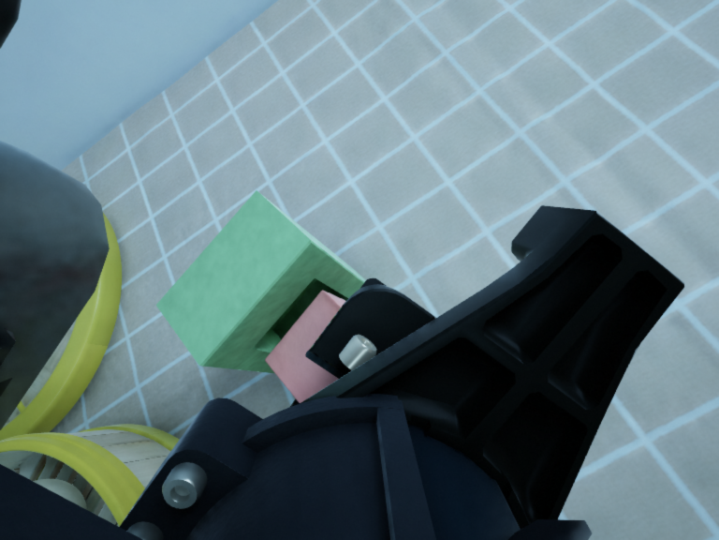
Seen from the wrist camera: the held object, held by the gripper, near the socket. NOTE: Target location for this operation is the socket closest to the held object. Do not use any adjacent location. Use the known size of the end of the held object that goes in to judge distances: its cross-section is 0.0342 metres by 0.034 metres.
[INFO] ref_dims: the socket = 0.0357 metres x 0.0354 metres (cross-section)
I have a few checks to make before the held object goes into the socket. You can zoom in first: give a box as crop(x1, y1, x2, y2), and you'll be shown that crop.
crop(190, 250, 380, 440)
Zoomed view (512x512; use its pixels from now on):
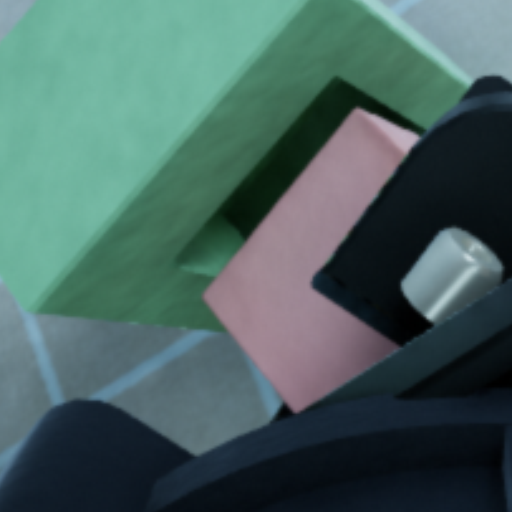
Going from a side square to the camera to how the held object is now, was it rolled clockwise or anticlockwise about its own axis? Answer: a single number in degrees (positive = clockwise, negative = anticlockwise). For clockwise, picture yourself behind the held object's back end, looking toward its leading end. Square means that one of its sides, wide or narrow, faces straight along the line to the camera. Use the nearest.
-15
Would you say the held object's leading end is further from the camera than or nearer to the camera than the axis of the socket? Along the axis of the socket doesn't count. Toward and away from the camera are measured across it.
Nearer
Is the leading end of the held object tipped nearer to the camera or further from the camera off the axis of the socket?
Further
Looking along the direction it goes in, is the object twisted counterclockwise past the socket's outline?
Yes.
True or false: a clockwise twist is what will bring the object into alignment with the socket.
True
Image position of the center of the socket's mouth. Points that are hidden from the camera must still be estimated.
(309, 192)
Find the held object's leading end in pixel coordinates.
(336, 216)
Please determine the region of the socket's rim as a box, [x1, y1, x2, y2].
[166, 74, 427, 290]
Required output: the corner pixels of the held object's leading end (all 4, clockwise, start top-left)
(355, 104), (453, 149), (320, 309), (196, 296)
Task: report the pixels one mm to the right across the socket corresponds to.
6.7
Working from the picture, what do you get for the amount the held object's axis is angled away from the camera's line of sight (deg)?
64°
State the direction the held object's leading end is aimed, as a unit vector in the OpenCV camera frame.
[-0.67, -0.59, 0.46]
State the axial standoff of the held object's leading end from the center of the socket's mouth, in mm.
7 mm
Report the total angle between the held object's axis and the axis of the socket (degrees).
2°
